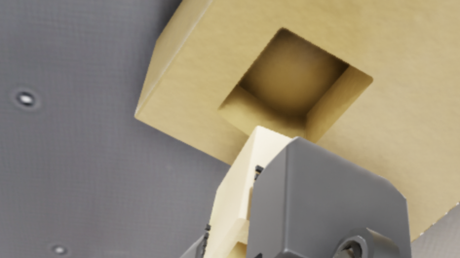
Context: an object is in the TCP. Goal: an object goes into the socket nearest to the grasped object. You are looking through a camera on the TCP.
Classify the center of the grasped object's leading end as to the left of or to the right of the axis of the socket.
Left
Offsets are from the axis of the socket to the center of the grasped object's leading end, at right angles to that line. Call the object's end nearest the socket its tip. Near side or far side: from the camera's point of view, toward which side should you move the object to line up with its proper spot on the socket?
Near side
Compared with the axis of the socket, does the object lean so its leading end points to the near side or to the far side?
Near side
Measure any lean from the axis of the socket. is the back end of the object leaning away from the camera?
yes
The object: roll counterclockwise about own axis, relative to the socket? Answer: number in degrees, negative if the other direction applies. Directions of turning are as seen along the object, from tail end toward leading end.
8
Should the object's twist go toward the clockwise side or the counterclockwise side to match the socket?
clockwise
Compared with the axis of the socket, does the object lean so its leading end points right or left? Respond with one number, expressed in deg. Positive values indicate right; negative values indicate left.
4
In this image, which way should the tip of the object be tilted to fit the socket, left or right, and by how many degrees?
Left, 4 degrees
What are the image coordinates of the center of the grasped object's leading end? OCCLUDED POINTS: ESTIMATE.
(277, 177)
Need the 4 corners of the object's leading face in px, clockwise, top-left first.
(257, 124), (346, 160), (295, 224), (214, 193)
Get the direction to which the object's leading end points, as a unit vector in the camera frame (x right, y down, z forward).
[0.15, -0.71, 0.69]
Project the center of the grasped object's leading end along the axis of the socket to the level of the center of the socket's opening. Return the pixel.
(280, 144)
